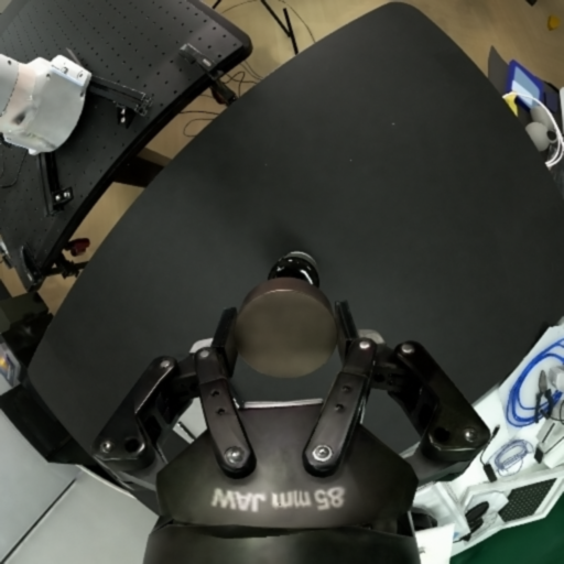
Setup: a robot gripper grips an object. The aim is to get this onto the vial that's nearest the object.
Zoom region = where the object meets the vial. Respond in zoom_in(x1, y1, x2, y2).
zoom_in(150, 170, 370, 390)
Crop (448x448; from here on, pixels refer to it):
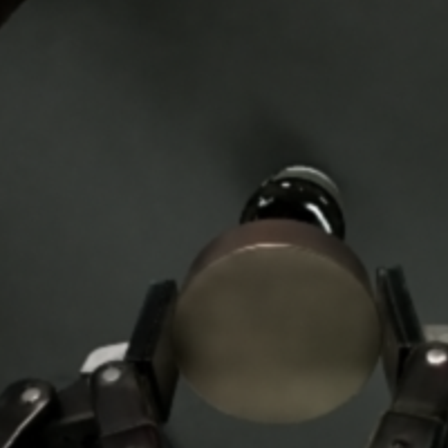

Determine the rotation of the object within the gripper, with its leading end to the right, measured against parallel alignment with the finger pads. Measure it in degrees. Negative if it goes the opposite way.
0

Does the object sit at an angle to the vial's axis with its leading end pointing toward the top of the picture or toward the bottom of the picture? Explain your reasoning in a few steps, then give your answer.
Leading end at x=277, y=309
10 mm back along its center line: x=276, y=327
If it were straight, that would be at x=273, y=321
The difference has a component of 6.8 px toward the bottom of the picture
At about 3.54 px/mm, that's 6.8 / 3.54 = 1.9 mm
Its tail end leans asin(1.9 / 10) = 11° that way, so its leading end points toward the top of the picture
Answer: Up

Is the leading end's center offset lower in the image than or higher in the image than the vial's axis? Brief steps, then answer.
Leading end at x=277, y=309, vial at x=287, y=240
Gap along the axis ≈ 159.1 mm
Pushed straight on, it lands at x=305, y=215
Its miss has a component of 25.0 px toward the top of the picture
Scale that way ≈ 1.8 px/mm
Offset = 25.0 / 1.8 = 13.9 mm
Answer: Higher

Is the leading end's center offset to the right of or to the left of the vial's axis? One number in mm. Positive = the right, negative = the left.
9.5

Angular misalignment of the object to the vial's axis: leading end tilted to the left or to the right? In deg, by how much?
Left, 4 degrees

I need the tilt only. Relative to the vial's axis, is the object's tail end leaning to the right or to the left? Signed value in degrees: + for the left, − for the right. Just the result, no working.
-4
